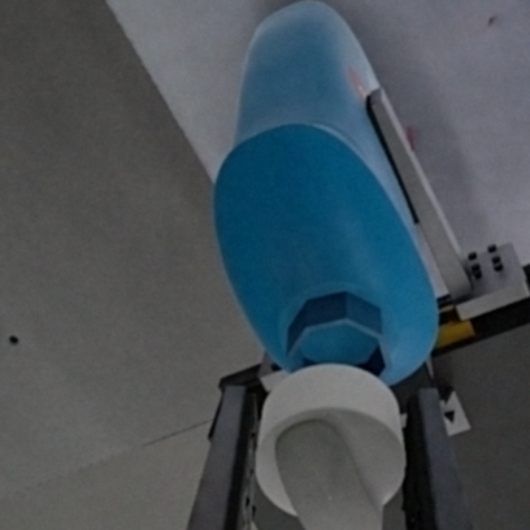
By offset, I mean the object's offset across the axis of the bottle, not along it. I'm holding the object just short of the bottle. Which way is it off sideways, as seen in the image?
Left.

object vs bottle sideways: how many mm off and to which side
2.1 mm, left

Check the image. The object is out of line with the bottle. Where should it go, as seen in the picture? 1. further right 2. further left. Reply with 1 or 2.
1

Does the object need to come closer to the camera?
Yes.

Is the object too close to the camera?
No.
